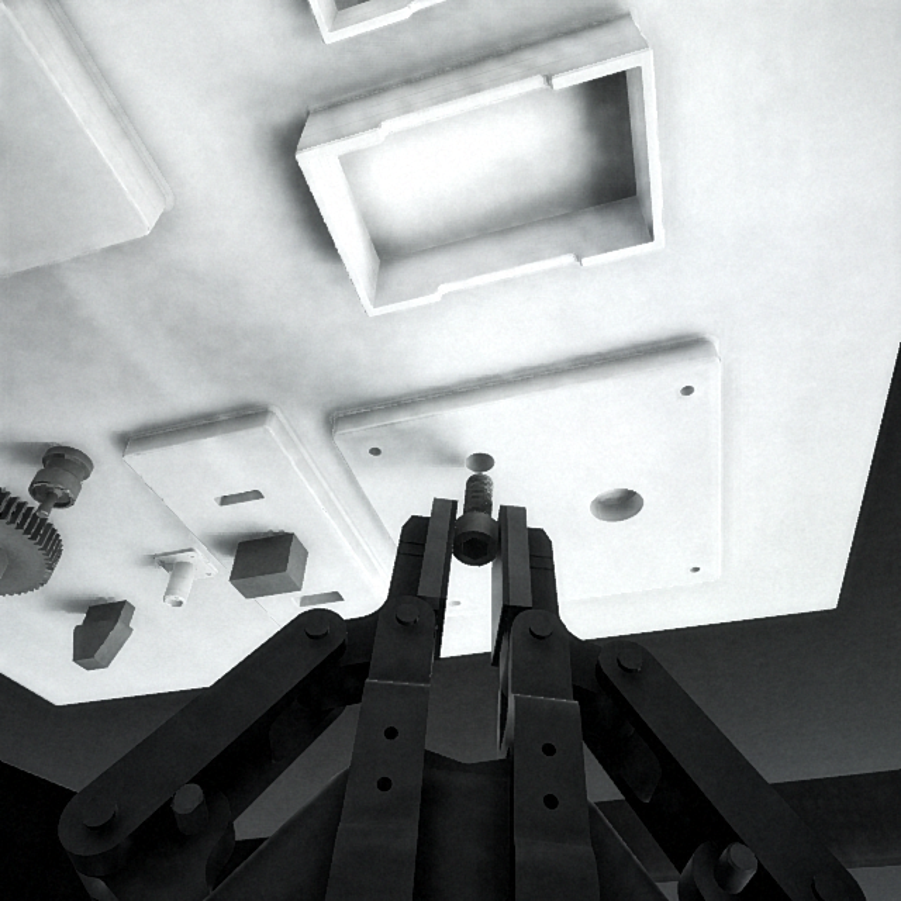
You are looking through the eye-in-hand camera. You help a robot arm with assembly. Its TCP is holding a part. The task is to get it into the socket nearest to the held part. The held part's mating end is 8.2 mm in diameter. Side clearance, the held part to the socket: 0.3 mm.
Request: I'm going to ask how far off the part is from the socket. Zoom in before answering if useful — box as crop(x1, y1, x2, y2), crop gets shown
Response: crop(430, 450, 590, 610)
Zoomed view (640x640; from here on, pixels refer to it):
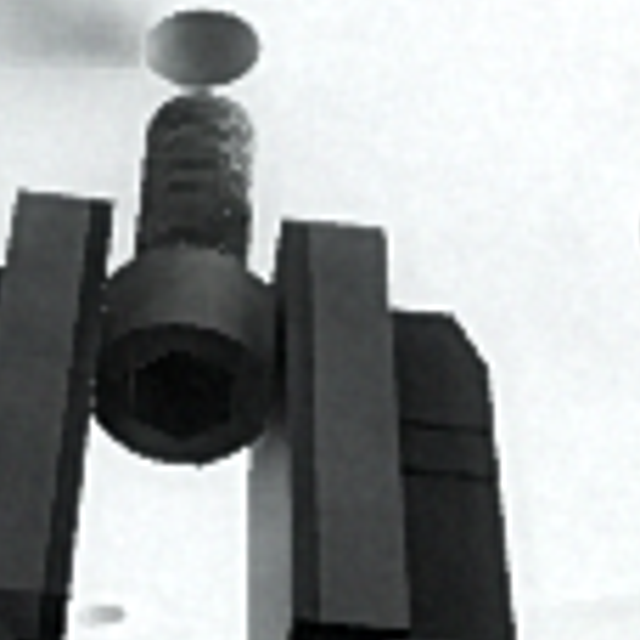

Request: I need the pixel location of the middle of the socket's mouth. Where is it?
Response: [201, 50]

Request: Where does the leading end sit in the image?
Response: [201, 135]

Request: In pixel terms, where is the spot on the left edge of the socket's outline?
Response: [142, 51]

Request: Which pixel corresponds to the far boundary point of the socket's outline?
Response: [202, 89]

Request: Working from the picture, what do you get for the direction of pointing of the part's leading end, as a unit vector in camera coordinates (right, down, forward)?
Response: [0.08, -0.56, 0.82]

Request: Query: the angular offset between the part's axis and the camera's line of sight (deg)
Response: 37

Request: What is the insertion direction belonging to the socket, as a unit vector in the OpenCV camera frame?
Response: [0.01, -0.73, 0.68]

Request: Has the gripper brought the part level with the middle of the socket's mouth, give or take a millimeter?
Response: no

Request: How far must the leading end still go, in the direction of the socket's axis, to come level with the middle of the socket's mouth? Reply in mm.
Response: 8.3 mm

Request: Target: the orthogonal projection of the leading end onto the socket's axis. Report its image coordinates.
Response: [203, 133]

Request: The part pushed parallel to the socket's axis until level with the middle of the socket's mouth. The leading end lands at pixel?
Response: [198, 51]

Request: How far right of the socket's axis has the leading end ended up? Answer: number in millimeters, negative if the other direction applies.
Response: -0.2

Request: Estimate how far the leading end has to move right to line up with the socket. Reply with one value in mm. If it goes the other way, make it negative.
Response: 0.2

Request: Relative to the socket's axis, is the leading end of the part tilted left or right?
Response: right

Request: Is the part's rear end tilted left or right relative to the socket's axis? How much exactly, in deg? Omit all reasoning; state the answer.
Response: 4° left

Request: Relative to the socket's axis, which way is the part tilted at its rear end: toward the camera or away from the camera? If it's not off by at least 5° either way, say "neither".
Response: toward

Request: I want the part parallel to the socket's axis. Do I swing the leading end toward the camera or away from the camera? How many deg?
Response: 13° toward
